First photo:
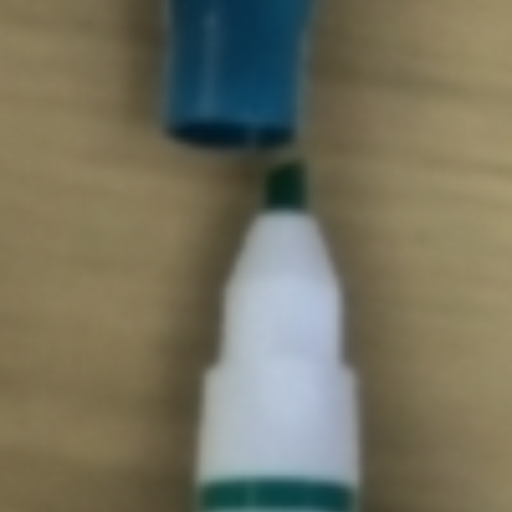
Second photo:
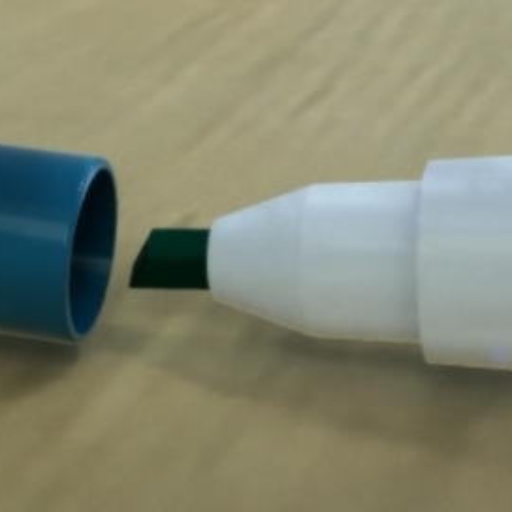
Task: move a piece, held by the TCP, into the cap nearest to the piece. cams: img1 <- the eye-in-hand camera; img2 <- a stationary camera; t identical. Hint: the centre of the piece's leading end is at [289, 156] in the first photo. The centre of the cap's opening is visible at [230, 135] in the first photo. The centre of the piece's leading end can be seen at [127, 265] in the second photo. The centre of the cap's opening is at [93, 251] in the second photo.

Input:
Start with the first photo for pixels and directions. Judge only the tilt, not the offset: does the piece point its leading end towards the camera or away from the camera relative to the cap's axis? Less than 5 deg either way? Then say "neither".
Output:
Away
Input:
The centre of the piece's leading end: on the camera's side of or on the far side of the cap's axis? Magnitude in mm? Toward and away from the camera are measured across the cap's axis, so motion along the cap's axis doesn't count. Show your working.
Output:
The first photo: leading end at [289, 156], cap at [230, 135]
The second photo: leading end at [127, 265], cap at [93, 251]
Let g be the gap along the axis, d the offset away from the first photo's camera, and s the offset to the right in the first photo
s ≈ 6.5 mm
In the first photo it looks 2.0 mm out along the axis: 0.97 g + 0.23 d = 2.0
In the second photo it looks 0.7 mm across the axis (down is positive): 0.86 d - 0.52 s = 0.7
Solving: g = 0.9 mm, d = 4.7 mm
Answer: 4.7 mm to the far side
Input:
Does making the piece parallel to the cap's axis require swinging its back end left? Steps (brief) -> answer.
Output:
Leading end at [289, 156]
30 mm back along its center line: [282, 427]
If it were straight, that would be at [272, 431]
The difference has a component of 8.3 px right
At about 9.28 px/mm, that's 8.3 / 9.28 = 0.9 mm
Its back end leans asin(0.9 / 30) = 2° that way, so its leading end points left
Answer: Yes
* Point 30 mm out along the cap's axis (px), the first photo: [213, 417]
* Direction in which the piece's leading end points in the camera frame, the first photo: [0.04, -0.99, 0.10]
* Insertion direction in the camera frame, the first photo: [0.06, -1.00, -0.03]
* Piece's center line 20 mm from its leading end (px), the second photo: [373, 267]
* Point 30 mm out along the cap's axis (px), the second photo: [483, 307]
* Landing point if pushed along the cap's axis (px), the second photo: [116, 263]
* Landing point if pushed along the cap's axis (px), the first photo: [290, 148]
